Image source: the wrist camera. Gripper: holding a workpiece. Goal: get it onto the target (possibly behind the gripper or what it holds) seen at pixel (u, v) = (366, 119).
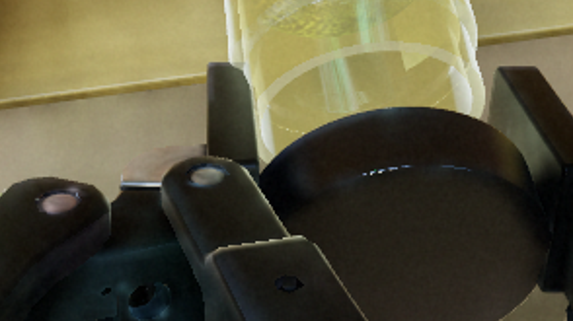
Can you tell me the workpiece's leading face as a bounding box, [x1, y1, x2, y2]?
[245, 105, 530, 297]
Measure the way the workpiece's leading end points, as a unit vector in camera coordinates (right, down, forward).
[-0.06, -0.67, 0.74]
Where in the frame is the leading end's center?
(387, 210)
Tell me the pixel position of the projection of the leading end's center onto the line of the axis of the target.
(383, 201)
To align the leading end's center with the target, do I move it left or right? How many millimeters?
left, 0.3 mm
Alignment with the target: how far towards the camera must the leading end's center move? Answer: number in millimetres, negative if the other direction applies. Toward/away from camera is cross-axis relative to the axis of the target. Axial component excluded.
+2.9
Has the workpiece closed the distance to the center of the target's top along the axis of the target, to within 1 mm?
no
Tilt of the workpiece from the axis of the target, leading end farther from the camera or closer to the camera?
farther
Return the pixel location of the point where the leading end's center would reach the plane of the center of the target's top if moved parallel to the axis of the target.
(370, 128)
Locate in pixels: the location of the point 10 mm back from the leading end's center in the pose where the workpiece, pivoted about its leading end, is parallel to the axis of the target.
(399, 268)
